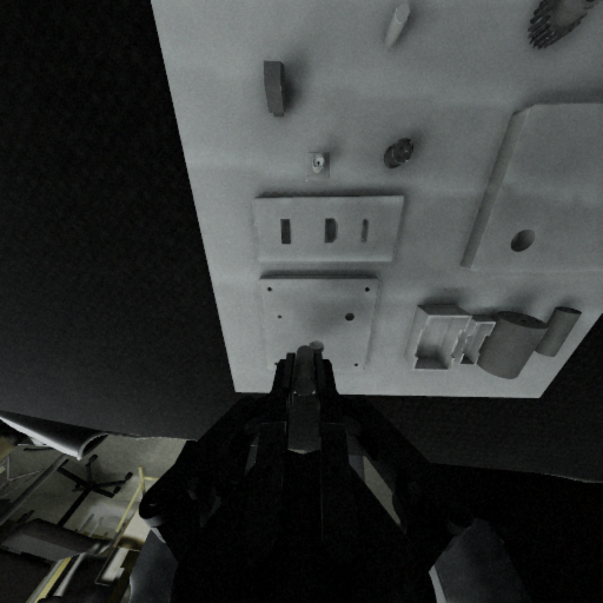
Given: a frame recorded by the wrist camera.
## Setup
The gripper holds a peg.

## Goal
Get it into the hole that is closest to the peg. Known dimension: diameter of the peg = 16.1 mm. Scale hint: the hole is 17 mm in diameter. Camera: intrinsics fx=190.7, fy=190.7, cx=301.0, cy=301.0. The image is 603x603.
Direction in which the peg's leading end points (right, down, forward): [0.03, -0.22, 0.98]
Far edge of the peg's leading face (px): (305, 360)
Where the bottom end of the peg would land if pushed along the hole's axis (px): (305, 339)
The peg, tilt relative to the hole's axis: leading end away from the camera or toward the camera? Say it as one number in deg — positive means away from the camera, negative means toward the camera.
12.1
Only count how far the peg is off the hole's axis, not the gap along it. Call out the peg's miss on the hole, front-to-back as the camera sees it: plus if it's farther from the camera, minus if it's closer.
-10 mm
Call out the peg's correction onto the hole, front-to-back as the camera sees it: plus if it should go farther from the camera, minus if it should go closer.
+10 mm
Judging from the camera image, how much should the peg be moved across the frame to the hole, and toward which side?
12 mm toward the right
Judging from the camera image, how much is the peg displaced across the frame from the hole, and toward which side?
12 mm toward the left
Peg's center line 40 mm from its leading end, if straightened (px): (304, 387)
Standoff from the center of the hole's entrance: 21 mm
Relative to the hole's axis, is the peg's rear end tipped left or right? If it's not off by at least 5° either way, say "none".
none
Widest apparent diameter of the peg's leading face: 17 px
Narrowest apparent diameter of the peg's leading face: 15 px
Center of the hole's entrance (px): (316, 347)
